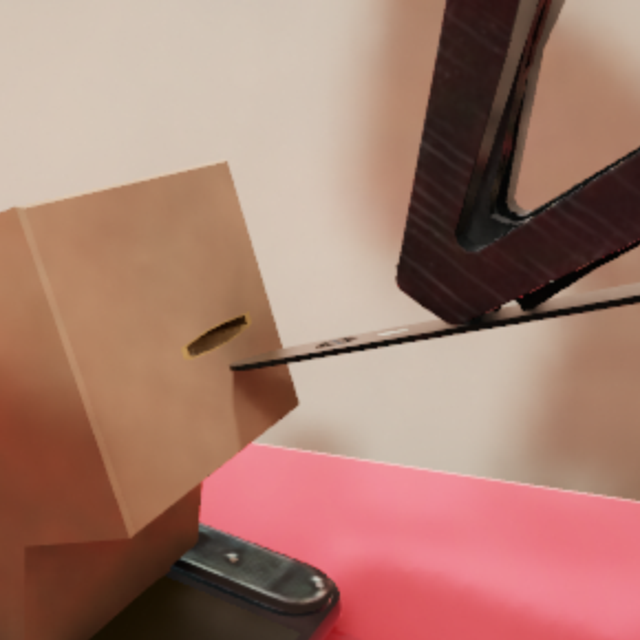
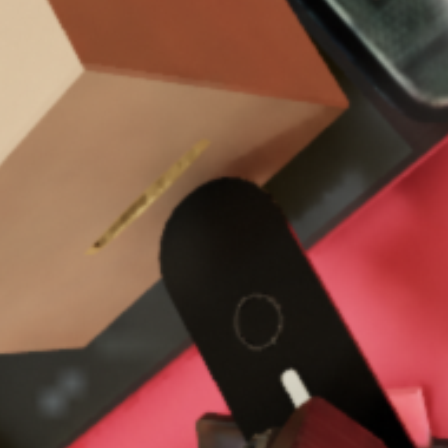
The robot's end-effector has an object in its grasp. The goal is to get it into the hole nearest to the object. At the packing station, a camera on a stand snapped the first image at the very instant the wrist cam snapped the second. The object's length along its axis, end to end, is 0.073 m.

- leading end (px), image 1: [239, 363]
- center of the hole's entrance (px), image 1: [218, 335]
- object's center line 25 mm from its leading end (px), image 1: [382, 338]
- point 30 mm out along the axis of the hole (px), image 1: [395, 296]
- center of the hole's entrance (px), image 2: [146, 199]
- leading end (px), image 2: [191, 193]
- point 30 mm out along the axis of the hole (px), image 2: [265, 424]
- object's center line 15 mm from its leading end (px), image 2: [250, 301]
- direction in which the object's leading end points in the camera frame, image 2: [-0.43, -0.85, 0.32]
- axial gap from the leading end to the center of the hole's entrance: 0.6 mm
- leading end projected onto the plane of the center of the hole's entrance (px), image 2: [189, 189]
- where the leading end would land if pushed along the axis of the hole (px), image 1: [235, 364]

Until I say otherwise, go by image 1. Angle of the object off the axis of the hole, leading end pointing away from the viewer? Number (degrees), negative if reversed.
0

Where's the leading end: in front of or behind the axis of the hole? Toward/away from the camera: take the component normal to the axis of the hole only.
behind

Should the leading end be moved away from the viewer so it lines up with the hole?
no

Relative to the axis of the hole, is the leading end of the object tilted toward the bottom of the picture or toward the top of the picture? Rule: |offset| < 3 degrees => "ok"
ok
